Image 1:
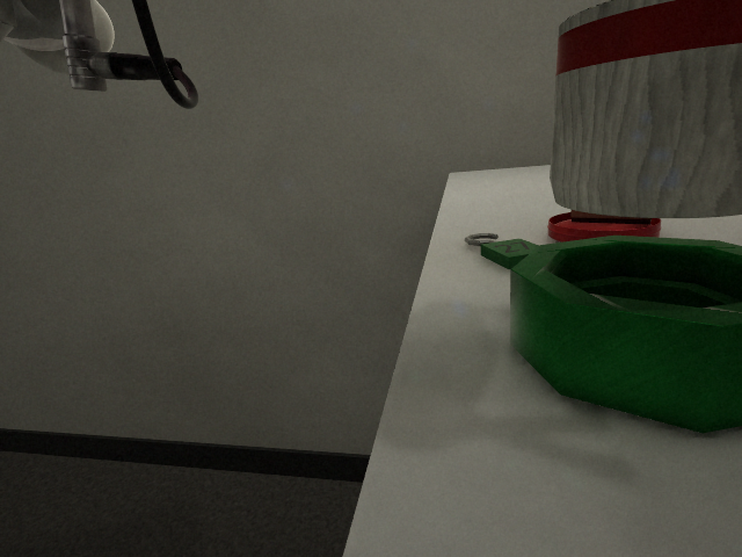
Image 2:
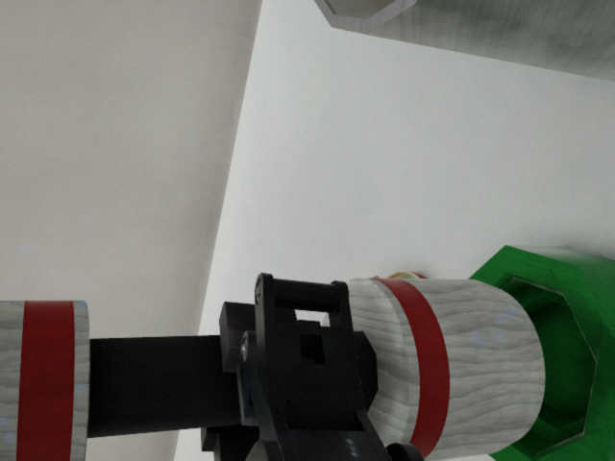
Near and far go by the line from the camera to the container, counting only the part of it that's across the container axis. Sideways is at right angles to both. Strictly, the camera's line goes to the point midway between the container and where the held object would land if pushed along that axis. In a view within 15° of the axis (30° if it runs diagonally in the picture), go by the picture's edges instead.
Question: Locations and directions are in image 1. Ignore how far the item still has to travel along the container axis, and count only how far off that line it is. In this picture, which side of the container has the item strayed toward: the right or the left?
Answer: It has strayed toward the left.
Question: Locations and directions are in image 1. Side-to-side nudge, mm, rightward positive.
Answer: 2.6 mm
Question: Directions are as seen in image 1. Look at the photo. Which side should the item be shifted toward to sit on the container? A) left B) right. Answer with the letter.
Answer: B
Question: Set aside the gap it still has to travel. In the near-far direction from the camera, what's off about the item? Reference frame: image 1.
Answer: It's too near the camera.
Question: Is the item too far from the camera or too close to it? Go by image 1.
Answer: Too close to the camera, by 8.1 mm.
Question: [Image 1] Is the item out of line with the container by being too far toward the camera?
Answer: Yes
